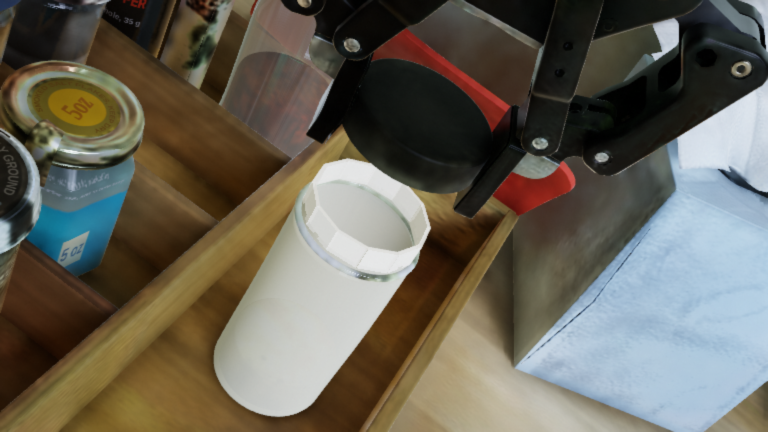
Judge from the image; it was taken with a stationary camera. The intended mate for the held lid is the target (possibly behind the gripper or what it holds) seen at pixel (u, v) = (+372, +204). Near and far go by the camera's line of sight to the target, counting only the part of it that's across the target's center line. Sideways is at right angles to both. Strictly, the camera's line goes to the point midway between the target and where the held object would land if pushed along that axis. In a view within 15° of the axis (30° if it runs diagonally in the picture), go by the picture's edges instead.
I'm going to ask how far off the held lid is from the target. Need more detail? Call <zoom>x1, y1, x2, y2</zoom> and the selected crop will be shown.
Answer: <zoom>270, 40, 550, 320</zoom>
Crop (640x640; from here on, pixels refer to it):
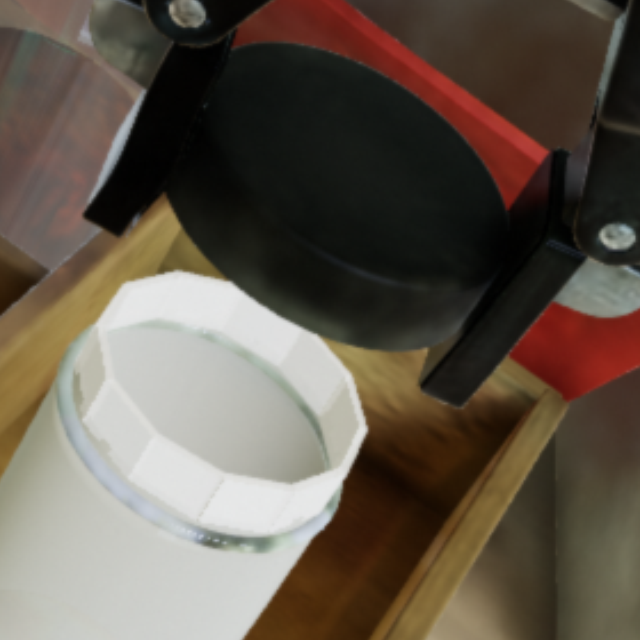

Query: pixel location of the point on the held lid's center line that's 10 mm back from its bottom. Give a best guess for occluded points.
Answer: [349, 174]

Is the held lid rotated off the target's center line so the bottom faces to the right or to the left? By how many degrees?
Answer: 1° left

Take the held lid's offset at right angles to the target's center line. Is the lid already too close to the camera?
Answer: No

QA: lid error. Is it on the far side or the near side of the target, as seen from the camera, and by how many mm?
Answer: Far side, 6.3 mm

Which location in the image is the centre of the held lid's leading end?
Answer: [318, 224]

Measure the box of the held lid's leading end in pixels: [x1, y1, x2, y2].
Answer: [158, 105, 471, 353]

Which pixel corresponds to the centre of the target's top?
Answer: [234, 376]

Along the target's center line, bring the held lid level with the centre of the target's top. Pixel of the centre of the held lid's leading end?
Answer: [240, 350]

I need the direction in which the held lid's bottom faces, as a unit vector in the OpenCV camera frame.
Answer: [-0.43, 0.65, 0.62]

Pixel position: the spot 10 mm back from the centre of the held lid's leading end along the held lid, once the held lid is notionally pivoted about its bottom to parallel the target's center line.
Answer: [349, 174]
